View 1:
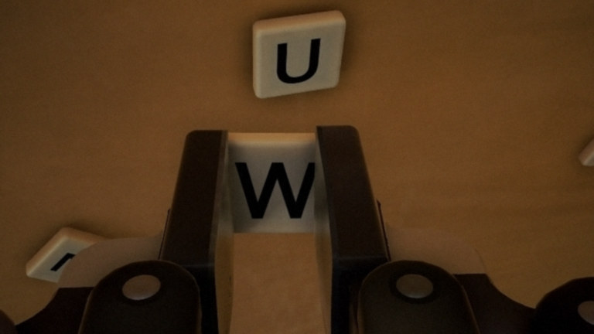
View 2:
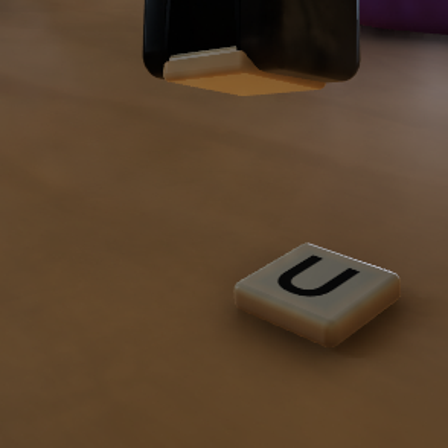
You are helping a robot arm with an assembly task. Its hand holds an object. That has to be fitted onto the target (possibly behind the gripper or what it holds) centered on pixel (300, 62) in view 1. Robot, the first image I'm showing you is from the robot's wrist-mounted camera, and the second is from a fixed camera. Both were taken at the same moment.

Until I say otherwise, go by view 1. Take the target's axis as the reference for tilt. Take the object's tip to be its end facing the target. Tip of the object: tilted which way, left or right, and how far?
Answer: 6° to the right

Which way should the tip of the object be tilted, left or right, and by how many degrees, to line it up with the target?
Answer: Left, 6 degrees

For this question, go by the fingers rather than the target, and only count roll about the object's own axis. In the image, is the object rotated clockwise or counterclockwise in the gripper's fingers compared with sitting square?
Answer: clockwise

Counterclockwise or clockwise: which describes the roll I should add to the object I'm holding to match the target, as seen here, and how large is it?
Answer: Counterclockwise, 2°.

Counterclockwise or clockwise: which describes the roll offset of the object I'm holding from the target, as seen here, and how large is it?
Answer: Clockwise, 2°.

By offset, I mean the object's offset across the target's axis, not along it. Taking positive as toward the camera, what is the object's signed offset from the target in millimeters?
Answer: +2.9 mm

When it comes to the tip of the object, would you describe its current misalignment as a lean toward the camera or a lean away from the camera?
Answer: Away

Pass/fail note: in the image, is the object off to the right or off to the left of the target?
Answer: Off to the left

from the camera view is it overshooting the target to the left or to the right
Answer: to the left

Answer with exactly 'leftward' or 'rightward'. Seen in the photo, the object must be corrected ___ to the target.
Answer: rightward
